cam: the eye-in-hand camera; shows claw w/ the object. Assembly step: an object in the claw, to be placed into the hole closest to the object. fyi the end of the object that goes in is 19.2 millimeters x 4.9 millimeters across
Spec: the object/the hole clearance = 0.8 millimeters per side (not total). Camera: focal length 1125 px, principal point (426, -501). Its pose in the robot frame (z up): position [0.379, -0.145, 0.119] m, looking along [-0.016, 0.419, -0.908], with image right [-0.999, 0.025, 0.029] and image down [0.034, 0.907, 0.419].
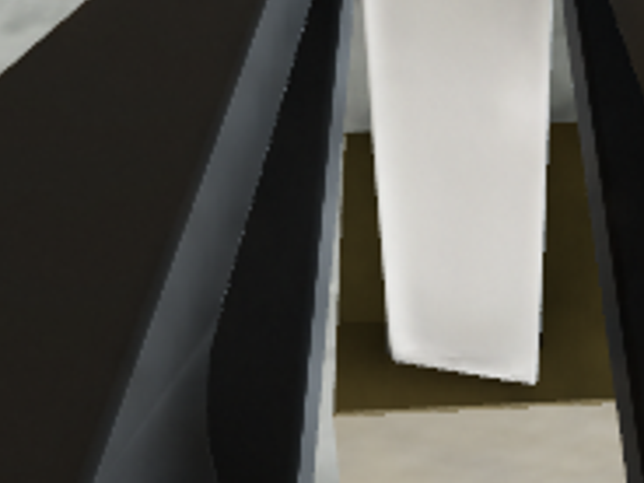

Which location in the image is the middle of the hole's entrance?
(464, 325)
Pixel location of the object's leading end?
(465, 353)
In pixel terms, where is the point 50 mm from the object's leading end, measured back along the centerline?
(458, 89)
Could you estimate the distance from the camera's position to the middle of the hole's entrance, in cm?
18.7 cm
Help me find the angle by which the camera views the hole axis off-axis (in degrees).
29°
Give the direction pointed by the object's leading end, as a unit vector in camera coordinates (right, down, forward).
[0.03, 0.91, 0.41]
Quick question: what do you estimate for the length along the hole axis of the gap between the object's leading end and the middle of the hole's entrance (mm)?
0.0 mm
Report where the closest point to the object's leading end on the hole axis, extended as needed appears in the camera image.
(464, 325)
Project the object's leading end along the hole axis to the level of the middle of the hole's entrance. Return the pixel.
(465, 353)
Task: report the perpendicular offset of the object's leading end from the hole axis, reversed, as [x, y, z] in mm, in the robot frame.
[0.0, 0.0, -3.5]
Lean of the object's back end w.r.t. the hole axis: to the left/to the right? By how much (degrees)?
0°
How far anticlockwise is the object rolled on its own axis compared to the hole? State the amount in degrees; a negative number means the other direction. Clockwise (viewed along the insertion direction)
-11
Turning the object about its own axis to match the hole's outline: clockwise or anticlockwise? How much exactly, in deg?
anticlockwise, 11°
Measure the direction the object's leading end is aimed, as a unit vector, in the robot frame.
[0.00, 1.00, 0.01]
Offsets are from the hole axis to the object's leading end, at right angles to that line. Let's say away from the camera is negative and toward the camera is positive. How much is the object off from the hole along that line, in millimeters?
+3.5 mm
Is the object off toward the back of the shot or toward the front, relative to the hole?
Toward the front
